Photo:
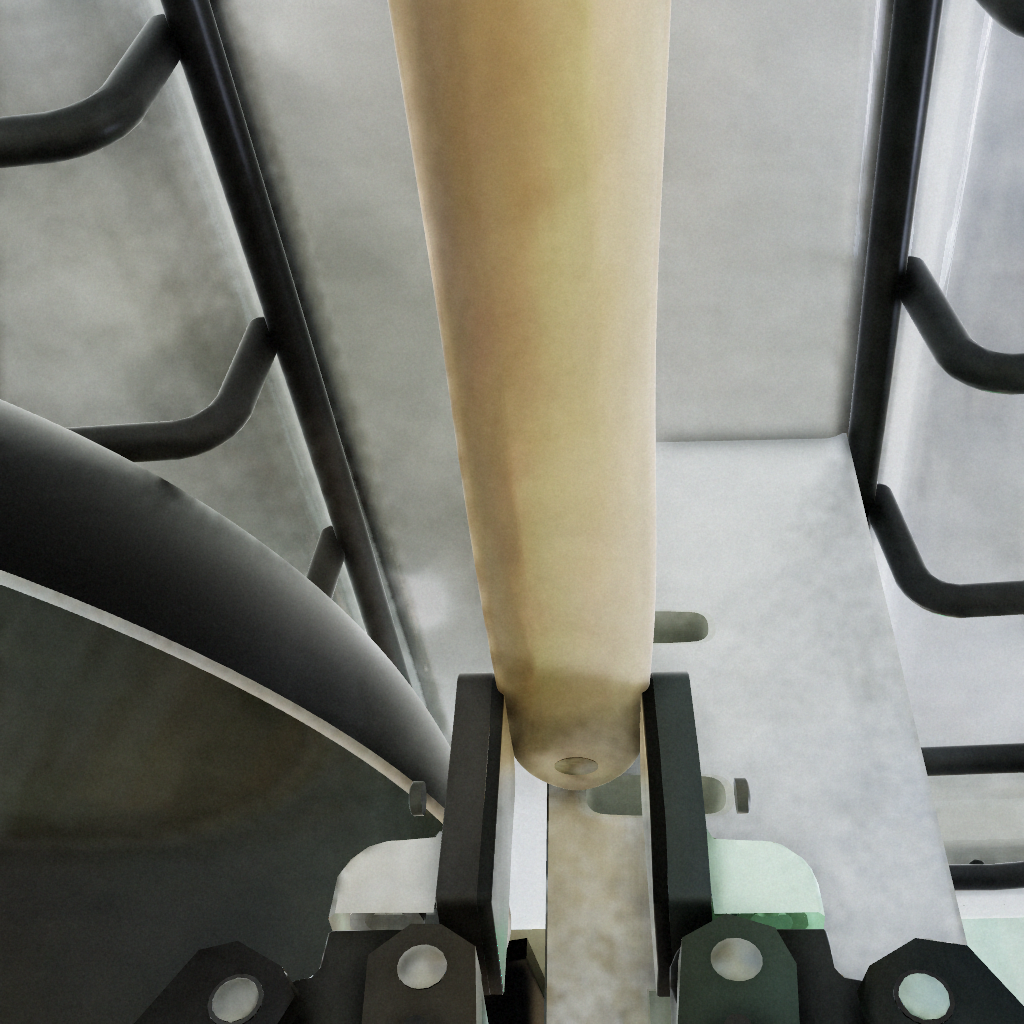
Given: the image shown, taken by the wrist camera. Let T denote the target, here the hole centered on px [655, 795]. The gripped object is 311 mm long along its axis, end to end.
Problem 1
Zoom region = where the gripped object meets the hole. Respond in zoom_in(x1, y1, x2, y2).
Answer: zoom_in(310, 410, 750, 850)
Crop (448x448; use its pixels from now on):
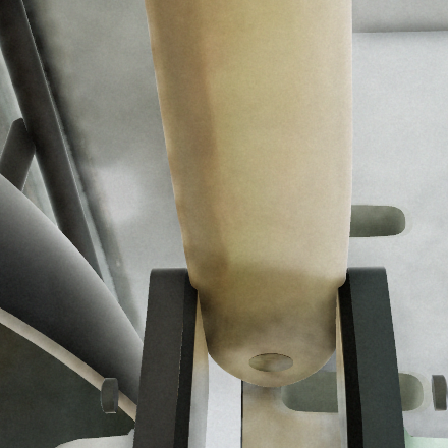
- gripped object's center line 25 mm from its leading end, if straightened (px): (269, 272)
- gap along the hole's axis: 0.33 cm

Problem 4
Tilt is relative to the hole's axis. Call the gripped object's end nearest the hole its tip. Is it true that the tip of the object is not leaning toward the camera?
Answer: Yes

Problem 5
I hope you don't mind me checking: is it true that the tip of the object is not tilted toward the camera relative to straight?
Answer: Yes
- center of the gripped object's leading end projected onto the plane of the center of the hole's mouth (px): (273, 381)
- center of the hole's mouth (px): (352, 392)

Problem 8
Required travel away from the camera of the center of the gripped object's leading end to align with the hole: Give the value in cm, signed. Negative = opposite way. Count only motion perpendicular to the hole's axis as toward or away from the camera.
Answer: -0.15

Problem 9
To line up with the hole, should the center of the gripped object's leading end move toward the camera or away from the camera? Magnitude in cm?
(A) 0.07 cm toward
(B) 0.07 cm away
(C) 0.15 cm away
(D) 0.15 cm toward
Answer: D
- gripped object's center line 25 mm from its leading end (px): (266, 296)
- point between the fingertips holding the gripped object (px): (269, 309)

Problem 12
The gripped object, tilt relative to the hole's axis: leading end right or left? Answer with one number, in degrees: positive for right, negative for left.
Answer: 1
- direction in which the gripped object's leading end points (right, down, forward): [0.08, 0.57, 0.82]
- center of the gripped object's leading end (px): (272, 369)

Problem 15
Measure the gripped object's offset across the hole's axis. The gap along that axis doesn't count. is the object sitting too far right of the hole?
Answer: no

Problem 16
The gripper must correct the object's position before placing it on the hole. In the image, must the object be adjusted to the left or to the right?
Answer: To the right
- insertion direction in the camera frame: [0.06, 0.69, 0.72]
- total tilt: 9°
